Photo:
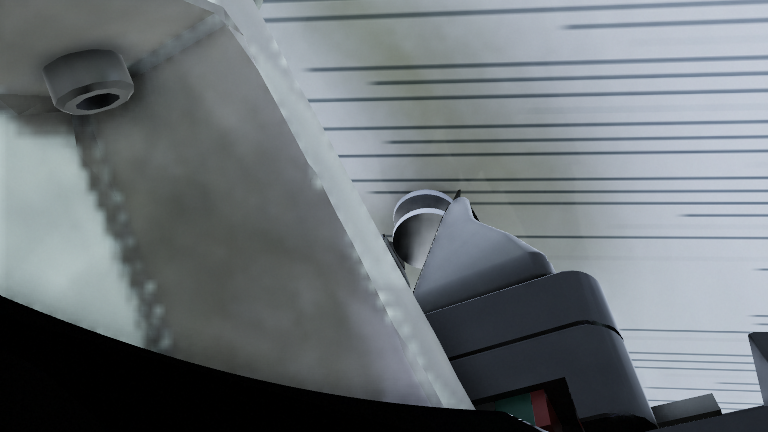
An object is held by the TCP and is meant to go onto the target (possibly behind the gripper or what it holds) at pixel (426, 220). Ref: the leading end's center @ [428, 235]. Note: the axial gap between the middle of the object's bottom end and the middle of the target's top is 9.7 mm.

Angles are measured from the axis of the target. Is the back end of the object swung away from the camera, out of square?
No

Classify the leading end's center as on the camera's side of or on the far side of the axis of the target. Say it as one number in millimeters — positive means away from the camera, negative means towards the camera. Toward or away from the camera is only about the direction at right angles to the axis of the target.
-2.4

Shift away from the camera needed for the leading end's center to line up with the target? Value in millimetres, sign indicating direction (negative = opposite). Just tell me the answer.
2.4

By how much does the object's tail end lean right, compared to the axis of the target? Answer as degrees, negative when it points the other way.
0
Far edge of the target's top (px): [425, 245]
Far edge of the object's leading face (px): [427, 262]
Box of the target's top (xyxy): [393, 193, 459, 245]
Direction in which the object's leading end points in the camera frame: [0.07, -0.56, 0.83]
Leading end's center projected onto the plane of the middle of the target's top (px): [428, 214]
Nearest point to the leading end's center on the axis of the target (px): [425, 241]
